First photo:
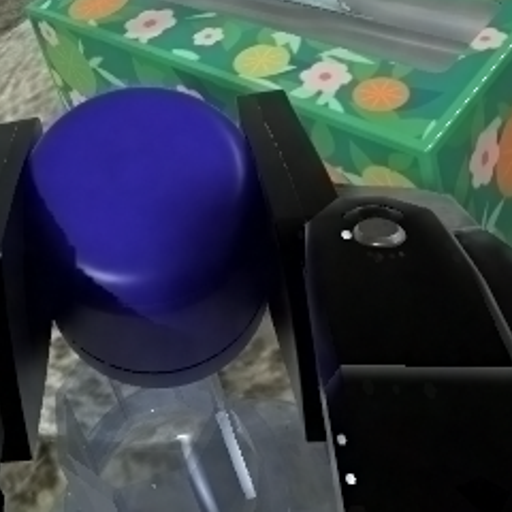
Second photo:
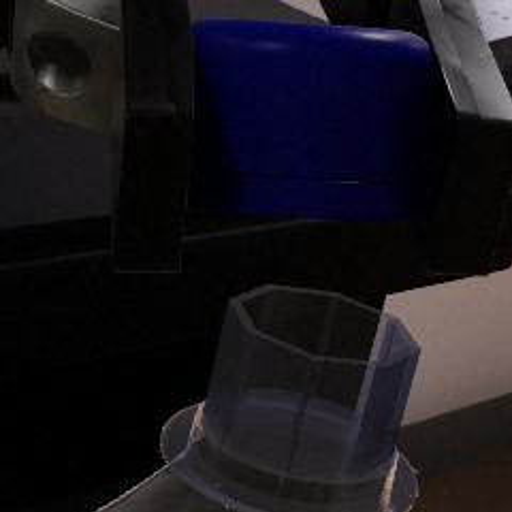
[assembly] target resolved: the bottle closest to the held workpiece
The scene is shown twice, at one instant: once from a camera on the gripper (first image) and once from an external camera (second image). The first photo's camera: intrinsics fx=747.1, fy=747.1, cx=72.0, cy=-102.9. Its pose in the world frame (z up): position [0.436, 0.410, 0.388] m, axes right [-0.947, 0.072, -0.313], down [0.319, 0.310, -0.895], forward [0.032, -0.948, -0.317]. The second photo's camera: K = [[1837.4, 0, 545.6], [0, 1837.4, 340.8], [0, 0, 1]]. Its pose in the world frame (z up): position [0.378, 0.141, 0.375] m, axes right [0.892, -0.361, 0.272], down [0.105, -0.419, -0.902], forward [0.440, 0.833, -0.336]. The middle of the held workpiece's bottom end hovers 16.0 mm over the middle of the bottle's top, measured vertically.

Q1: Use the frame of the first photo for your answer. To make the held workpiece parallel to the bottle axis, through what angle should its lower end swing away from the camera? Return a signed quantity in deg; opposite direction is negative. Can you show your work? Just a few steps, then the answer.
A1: If it were straight, the held workpiece would be seen about 45° from end-on
It's seen about 29° from end-on
Its top leans 45 - 29 = 16° closer to the camera, so its lower end points farther from the camera
Answer: -16
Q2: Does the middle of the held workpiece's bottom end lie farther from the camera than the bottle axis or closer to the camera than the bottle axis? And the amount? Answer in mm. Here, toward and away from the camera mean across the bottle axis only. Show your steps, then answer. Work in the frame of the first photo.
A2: The first photo: lower end at (155, 266), bottle at (135, 402)
The second photo: lower end at (300, 206), bottle at (325, 323)
Let g be the gap along the axis, d the offset away from the first photo's camera, and s the offset to the right in the first photo
s ≈ 9.0 mm
In the first photo it looks 12.1 mm out along the axis: 0.62 g + 0.78 d - 0.05 s = 12.1
In the second photo it looks 12.3 mm out along the axis: 0.93 g - 0.31 d - 0.18 s = 12.3
Solving: g = 16.1 mm, d = 3.3 mm
Answer: 3.3 mm farther
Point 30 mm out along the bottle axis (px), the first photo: (64, 231)
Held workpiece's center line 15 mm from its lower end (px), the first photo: (140, 198)
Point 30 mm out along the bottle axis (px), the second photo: (385, 90)
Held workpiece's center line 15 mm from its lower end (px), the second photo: (306, 74)
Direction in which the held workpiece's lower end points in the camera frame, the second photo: [-0.07, 0.99, 0.15]
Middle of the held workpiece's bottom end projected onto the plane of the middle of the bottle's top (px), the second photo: (269, 332)
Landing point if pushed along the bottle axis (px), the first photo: (187, 351)
